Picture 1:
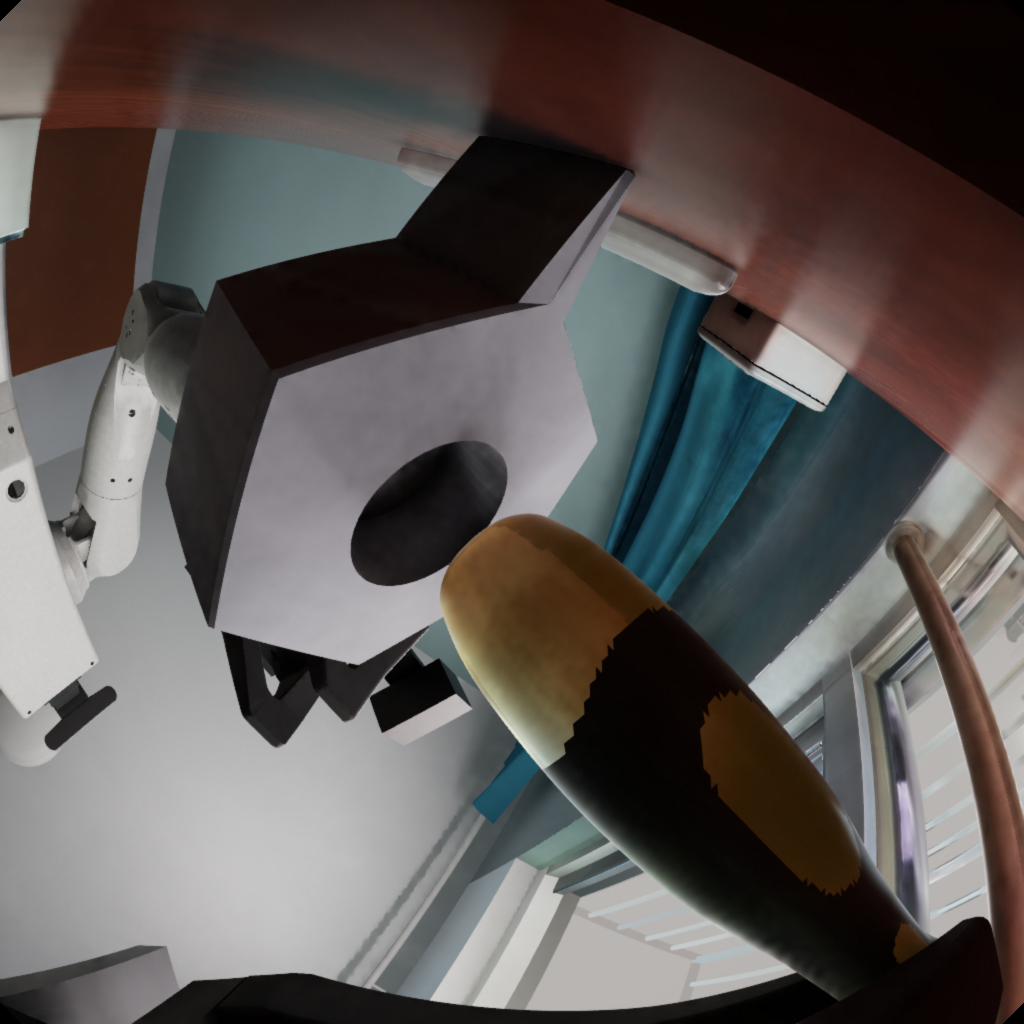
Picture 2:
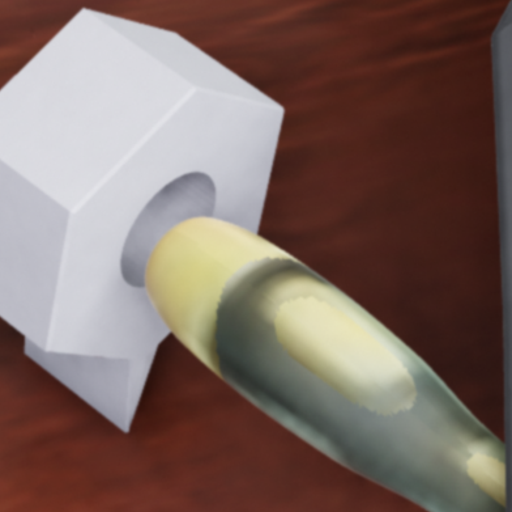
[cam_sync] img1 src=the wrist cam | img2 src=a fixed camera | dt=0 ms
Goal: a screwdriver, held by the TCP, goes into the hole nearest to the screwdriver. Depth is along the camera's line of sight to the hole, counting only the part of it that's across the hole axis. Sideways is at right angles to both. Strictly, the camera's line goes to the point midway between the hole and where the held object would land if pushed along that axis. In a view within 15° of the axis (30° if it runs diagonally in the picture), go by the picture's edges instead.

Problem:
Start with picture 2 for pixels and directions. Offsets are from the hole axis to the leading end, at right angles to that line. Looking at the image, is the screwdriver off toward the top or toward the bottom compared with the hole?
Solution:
It's off toward the bottom of the image.

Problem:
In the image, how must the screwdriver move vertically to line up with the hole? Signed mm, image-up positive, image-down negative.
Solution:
+2.4 mm

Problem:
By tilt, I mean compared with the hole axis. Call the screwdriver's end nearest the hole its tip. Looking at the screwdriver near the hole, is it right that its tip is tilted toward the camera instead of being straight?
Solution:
No

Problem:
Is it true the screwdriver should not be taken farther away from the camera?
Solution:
No
